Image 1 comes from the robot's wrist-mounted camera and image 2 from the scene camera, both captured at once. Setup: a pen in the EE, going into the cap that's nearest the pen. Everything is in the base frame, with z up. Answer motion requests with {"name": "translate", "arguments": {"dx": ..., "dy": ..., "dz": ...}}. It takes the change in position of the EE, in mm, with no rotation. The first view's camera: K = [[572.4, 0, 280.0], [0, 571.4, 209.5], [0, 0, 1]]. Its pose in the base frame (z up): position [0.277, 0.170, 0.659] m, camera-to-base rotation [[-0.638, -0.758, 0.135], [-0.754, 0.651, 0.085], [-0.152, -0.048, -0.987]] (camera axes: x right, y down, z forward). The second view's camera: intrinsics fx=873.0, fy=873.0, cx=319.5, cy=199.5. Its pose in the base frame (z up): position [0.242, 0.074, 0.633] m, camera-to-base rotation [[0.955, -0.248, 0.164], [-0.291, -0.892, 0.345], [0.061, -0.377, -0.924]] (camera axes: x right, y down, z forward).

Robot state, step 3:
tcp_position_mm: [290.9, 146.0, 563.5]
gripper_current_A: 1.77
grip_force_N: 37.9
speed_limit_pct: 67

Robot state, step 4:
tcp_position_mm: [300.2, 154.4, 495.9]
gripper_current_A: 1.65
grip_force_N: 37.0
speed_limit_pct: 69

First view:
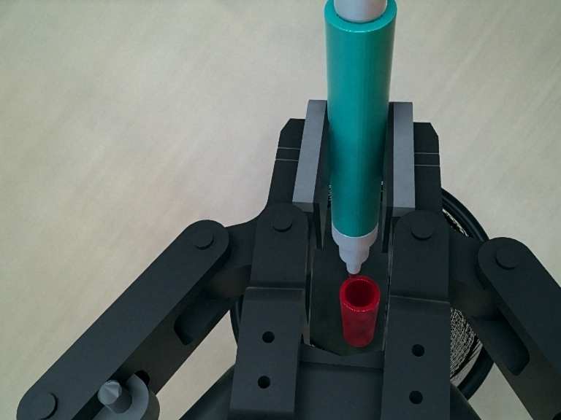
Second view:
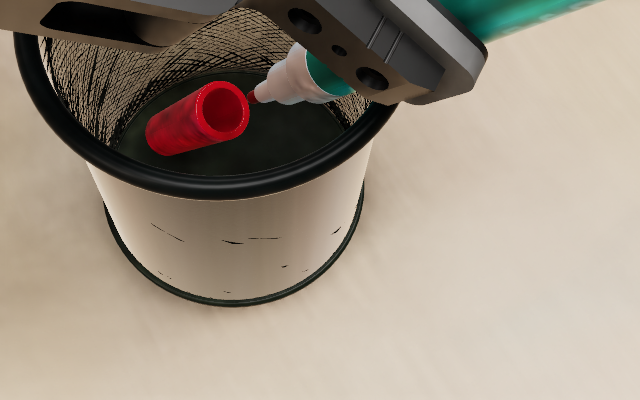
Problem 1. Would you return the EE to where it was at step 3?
{"name": "translate", "arguments": {"dx": -9.3, "dy": -8.4, "dz": 67.6}}
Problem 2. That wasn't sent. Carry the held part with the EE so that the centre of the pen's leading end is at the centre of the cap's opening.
{"name": "translate", "arguments": {"dx": -7.2, "dy": 3.0, "dz": -8.6}}
